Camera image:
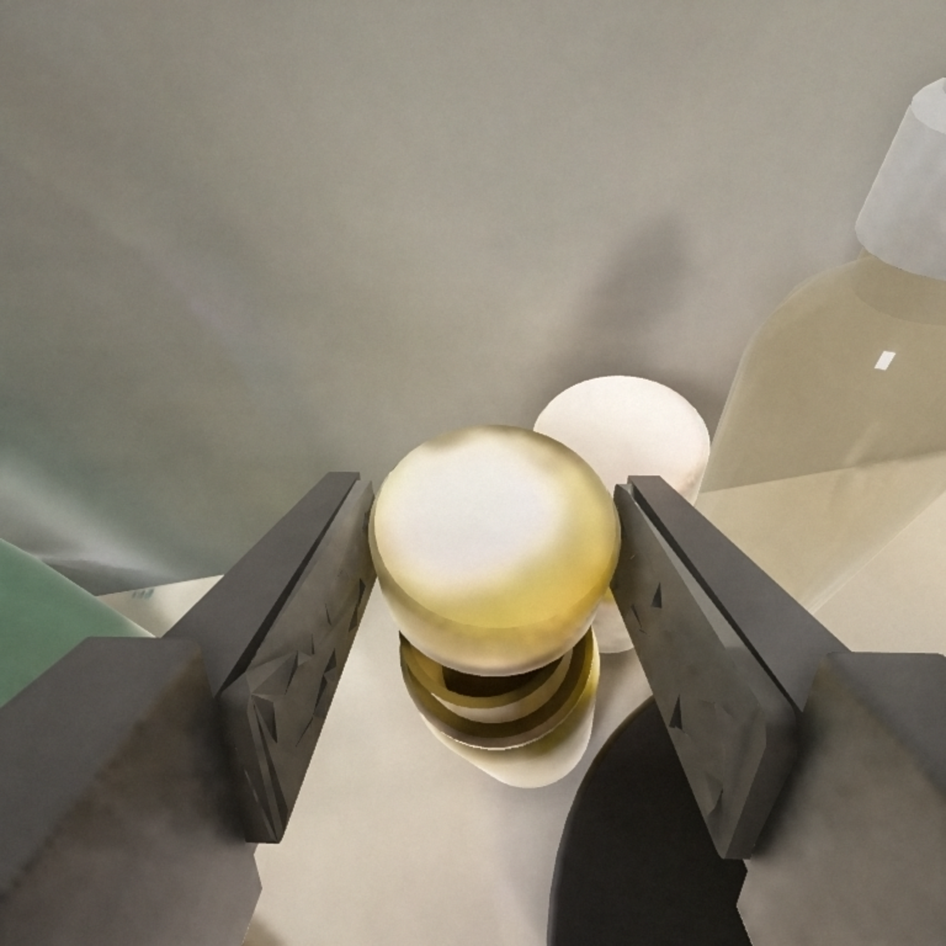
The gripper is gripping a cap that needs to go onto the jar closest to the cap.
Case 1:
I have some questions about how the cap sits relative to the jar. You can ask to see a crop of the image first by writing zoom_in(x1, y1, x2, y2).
zoom_in(290, 410, 640, 760)
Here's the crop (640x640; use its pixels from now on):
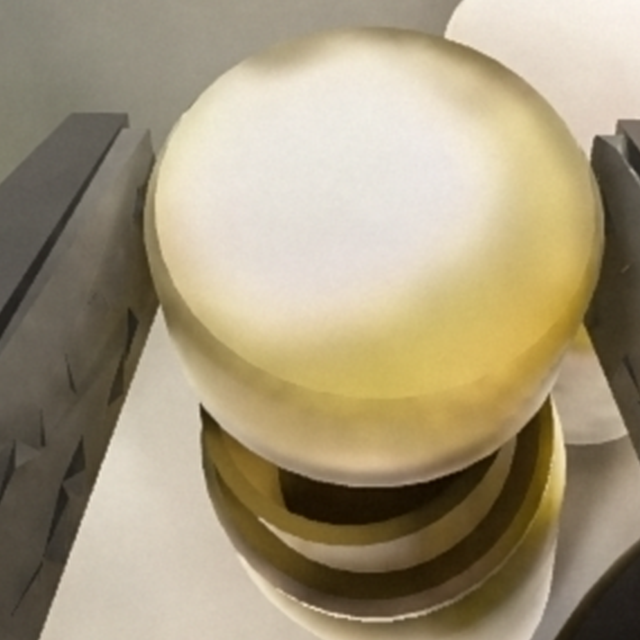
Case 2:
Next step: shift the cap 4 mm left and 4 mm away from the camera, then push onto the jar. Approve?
No. That move goes the wrong way. Swing the cap's back end 10° left, pivoting on its leading end. Move the cap 4 mm left and 4 mm toward the camera. Then guide it straight on.
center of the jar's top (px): (353, 371)
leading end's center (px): (368, 284)
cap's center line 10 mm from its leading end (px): (371, 218)
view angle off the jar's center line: 22°
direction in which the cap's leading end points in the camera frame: [0.00, 0.62, 0.79]
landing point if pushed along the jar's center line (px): (377, 312)
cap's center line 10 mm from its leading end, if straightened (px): (348, 222)
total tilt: 10°
